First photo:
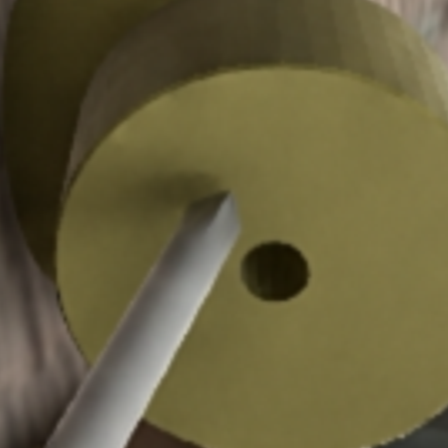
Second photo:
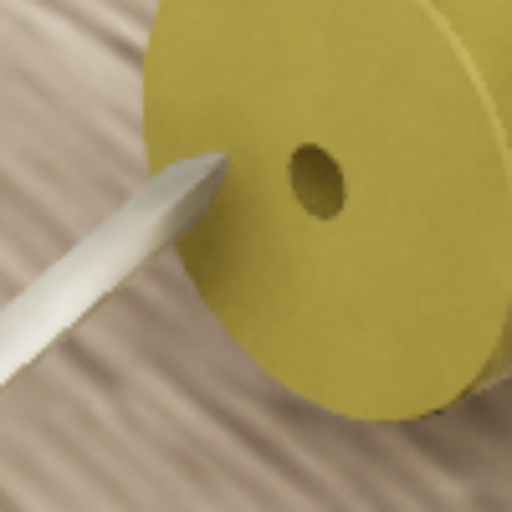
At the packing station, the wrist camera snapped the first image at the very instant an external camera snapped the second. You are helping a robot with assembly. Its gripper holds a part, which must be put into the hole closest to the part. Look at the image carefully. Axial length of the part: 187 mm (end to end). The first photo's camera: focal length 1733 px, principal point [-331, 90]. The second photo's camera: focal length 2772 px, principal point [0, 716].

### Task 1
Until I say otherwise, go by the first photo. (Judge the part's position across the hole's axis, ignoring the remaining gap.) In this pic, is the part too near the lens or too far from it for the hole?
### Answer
Too near

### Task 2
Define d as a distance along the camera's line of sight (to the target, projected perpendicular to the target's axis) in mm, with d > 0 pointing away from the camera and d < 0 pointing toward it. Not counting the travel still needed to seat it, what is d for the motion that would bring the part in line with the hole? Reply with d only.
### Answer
8.3

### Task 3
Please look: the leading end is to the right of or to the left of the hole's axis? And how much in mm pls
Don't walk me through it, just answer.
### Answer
3.9 mm left

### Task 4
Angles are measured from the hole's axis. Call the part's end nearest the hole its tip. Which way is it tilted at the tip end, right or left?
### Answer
right

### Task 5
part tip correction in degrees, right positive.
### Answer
-15.3

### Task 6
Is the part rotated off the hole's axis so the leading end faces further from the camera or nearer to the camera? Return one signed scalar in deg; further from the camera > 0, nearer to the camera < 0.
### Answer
-7.2

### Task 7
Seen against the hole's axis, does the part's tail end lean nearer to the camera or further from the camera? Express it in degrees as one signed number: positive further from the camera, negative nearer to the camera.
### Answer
7.2
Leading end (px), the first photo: [227, 195]
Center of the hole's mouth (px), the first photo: [274, 271]
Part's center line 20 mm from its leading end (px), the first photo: [164, 308]
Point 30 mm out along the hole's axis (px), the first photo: [285, 430]
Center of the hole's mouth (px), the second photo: [317, 182]
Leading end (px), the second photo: [224, 158]
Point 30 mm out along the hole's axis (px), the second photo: [31, 318]
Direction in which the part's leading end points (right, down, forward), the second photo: [0.70, -0.65, 0.31]
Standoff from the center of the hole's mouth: 1.2 mm
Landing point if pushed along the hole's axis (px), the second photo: [234, 153]
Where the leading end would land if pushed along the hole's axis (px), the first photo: [227, 190]
